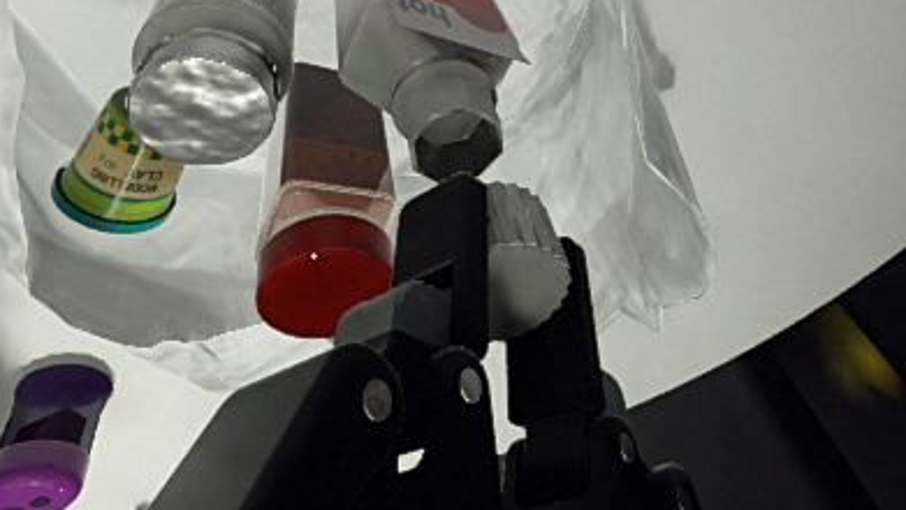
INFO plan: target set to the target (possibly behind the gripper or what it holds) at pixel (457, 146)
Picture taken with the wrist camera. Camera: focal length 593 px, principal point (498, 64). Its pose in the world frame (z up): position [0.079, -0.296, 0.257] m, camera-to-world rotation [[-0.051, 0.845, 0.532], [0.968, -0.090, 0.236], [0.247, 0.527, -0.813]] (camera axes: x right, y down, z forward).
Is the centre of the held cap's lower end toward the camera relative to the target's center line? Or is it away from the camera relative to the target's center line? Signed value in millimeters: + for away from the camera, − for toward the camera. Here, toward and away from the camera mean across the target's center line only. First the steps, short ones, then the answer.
Leading end at (482, 233), target at (457, 146)
Gap along the axis ≈ 26.6 mm
Pushed straight on, it lands at (460, 160)
Its miss has a component of 14.2 px away from the camera
Scale that way ≈ 2.71 px/mm
Offset = 14.2 / 2.71 = 5.2 mm
Final answer: 5.2

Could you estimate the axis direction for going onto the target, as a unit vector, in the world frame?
[0.00, 0.00, -1.00]

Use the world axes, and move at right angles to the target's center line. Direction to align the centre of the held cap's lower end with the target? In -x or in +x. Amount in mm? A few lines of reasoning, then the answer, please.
Move right ≈ 0.2 mm, along [-0.23, 0.97, 0.00]
Move away from the camera ≈ -5.3 mm, along [0.97, 0.23, 0.00]
x: 0.2 × -0.23 + -5.3 × 0.97 = -5.2 mm
Final answer: -x, 5.2 mm

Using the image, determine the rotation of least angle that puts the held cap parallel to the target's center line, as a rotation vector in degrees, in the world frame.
[-1, 2, 0]

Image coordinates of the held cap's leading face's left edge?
(416, 254)

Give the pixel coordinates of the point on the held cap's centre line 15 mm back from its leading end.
(496, 283)

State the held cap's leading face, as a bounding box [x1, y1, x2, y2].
[414, 180, 547, 280]

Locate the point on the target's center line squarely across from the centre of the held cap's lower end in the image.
(478, 218)
